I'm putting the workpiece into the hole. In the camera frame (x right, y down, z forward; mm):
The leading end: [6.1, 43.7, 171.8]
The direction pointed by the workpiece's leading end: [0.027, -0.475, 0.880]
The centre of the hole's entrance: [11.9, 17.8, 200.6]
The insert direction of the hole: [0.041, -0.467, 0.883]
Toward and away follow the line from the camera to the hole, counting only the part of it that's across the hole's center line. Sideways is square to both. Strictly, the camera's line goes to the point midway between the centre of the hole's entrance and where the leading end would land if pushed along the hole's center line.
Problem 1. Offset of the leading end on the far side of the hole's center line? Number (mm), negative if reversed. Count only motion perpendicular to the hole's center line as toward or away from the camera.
9.4

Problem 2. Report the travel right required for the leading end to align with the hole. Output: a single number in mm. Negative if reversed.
4.4

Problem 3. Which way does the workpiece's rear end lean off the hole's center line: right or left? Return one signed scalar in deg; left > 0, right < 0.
-1
